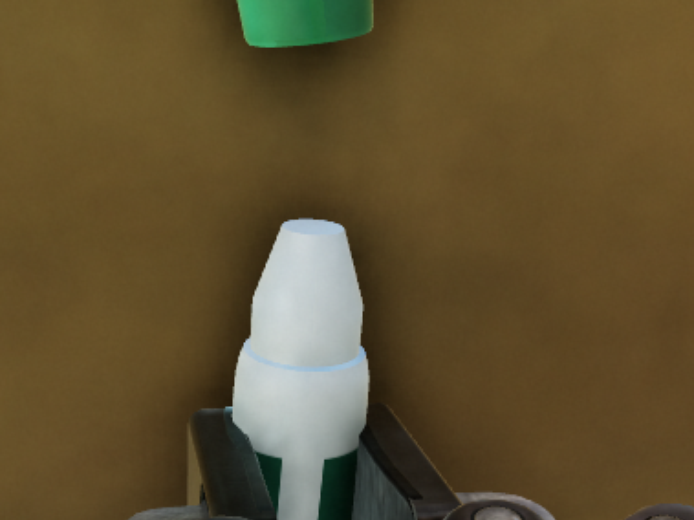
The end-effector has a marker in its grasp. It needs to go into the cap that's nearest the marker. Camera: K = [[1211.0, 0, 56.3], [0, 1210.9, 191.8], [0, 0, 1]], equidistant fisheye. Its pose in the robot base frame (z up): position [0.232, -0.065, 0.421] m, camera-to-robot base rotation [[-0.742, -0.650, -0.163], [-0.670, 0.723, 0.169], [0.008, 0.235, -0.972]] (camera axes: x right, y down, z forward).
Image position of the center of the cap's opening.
(309, 35)
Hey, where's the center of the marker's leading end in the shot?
(313, 227)
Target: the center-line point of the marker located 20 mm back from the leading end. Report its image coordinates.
(302, 373)
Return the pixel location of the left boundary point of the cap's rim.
(251, 42)
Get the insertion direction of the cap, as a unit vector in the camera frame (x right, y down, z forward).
[-0.15, -0.96, -0.23]
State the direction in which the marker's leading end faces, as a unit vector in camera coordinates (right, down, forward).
[0.01, -0.97, -0.23]
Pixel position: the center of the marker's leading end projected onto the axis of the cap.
(329, 219)
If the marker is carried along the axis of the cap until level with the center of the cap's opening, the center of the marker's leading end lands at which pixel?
(292, 40)
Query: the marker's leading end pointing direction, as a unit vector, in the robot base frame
[0.66, -0.75, -0.01]
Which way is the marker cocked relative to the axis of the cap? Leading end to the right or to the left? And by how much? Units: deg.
9 deg right
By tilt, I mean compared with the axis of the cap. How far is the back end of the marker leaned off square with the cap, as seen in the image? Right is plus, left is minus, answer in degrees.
-9°
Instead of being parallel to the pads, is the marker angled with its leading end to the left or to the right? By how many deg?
1 deg right
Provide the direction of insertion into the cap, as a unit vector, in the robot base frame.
[0.77, -0.63, 0.00]
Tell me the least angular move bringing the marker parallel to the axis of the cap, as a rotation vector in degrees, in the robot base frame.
[0, 0, 9]
